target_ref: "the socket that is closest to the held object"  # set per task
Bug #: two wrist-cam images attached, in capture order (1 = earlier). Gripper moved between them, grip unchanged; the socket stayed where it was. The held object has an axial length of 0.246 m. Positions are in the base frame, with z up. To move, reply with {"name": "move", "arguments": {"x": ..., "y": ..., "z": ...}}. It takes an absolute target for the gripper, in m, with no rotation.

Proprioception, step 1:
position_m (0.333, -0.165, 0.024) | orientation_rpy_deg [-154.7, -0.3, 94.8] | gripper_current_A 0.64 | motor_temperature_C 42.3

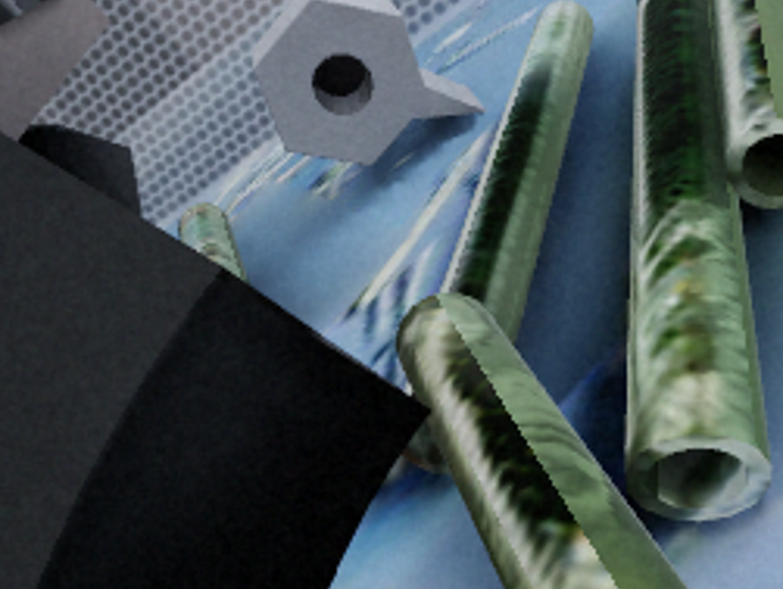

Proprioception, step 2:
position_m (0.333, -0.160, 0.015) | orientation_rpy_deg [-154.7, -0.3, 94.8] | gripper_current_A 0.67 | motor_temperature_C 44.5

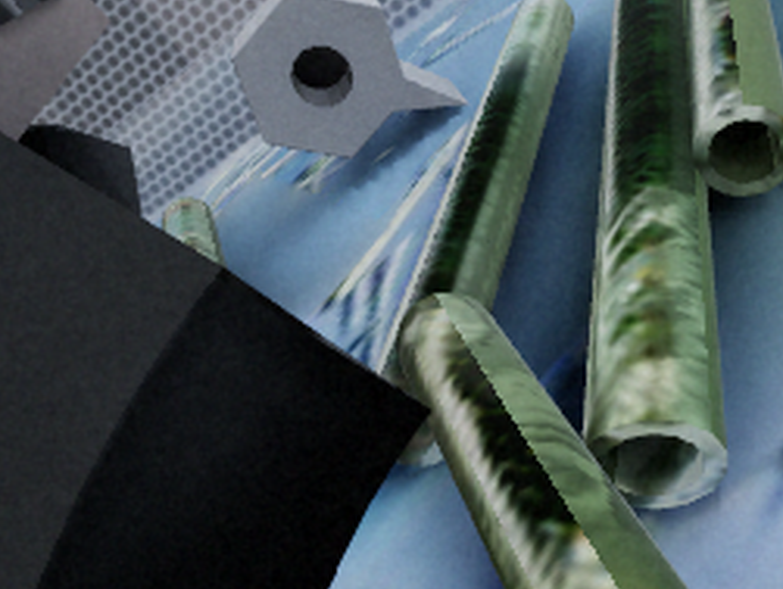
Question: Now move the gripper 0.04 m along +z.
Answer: {"name": "move", "arguments": {"x": 0.333, "y": -0.160, "z": 0.055}}
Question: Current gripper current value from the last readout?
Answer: 0.67 A
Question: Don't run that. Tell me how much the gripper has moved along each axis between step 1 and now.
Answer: (0.000, 0.005, -0.009)
